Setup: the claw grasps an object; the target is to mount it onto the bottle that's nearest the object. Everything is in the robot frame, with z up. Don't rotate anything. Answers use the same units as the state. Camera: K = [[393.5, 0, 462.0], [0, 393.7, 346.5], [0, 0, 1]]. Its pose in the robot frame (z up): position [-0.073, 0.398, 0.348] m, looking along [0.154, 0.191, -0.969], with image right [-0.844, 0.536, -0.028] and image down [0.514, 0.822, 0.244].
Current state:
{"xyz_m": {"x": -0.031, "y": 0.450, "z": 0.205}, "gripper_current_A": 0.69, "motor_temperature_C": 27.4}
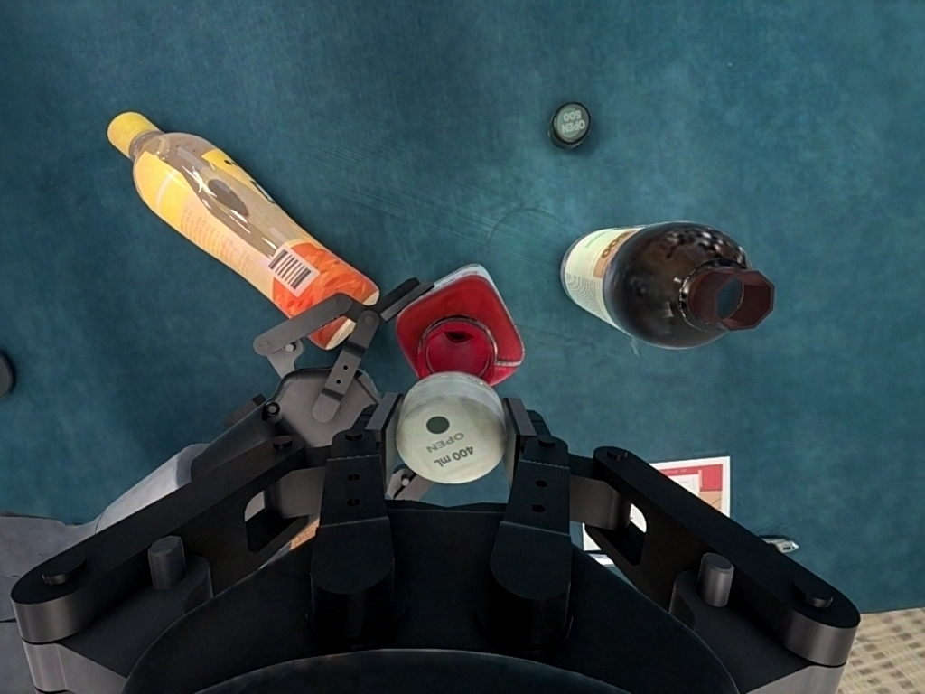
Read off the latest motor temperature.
27.4 C

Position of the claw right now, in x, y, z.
{"x": -0.031, "y": 0.450, "z": 0.205}

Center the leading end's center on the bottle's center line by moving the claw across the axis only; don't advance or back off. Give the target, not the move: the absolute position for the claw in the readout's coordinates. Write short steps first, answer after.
Now at {"x": -0.031, "y": 0.450, "z": 0.205}
Move by {"x": -0.008, "y": -0.012, "z": 0.000}
x: -0.031 - 0.008 = -0.039
y: 0.450 - 0.012 = 0.438
z: 0.205 + 0.000 = 0.205
Answer: {"x": -0.039, "y": 0.438, "z": 0.205}
